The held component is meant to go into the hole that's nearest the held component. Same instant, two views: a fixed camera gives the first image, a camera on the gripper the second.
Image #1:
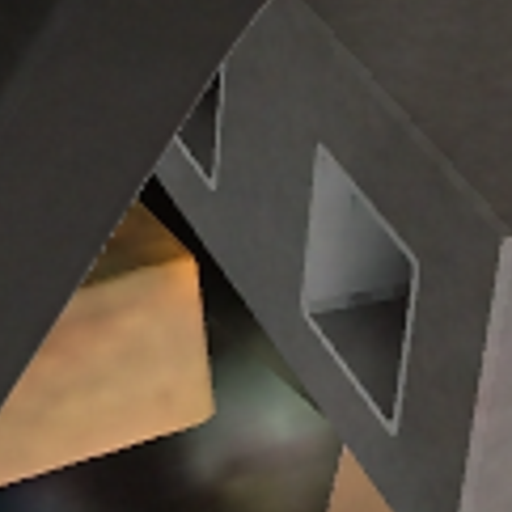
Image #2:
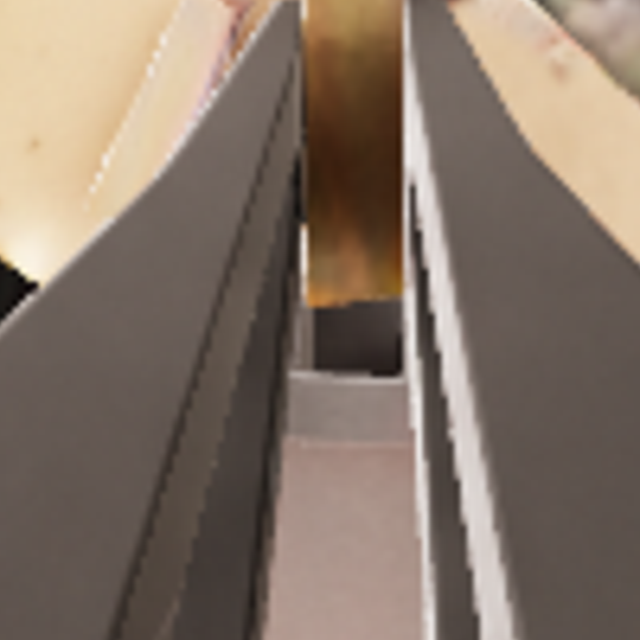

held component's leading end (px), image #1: (170, 298)
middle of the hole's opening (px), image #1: (356, 288)
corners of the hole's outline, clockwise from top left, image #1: (321, 152), (414, 265), (392, 427), (305, 309)
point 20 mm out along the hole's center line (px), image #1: (16, 351)
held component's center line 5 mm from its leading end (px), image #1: (84, 324)
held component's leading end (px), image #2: (353, 265)
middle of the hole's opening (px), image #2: (352, 328)
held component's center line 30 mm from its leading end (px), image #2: (353, 19)
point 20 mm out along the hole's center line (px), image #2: (355, 191)
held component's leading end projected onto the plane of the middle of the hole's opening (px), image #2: (352, 341)
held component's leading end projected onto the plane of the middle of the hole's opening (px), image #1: (358, 264)
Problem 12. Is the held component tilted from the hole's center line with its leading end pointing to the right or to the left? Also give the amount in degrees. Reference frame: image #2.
right, 1°
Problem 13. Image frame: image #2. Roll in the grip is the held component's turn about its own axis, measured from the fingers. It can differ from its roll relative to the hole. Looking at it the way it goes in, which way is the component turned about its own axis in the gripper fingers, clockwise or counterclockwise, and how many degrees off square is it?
6° counterclockwise
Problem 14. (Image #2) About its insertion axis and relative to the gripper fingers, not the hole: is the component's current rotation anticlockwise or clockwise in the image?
anticlockwise
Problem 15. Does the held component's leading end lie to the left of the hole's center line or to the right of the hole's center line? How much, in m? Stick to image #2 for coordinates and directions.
0.0000 m
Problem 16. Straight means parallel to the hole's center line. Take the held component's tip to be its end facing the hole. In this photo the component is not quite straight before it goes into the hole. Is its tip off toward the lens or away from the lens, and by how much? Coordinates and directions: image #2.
Toward the lens, 6°
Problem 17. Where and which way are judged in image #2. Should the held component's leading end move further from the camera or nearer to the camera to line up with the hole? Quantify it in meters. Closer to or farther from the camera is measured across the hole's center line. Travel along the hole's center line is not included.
further, 0.0016 m
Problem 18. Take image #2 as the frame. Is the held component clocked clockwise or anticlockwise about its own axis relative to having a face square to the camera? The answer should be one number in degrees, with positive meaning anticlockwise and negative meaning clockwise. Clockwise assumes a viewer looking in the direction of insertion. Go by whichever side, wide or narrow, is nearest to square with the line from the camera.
5
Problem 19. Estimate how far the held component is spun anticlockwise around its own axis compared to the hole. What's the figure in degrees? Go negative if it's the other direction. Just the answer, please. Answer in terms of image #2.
10
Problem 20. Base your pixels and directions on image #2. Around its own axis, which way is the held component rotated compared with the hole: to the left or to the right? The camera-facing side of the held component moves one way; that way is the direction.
right
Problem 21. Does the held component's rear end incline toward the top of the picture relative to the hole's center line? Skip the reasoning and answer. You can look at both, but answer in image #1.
no
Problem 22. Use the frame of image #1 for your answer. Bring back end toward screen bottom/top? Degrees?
Toward screen top, 6°
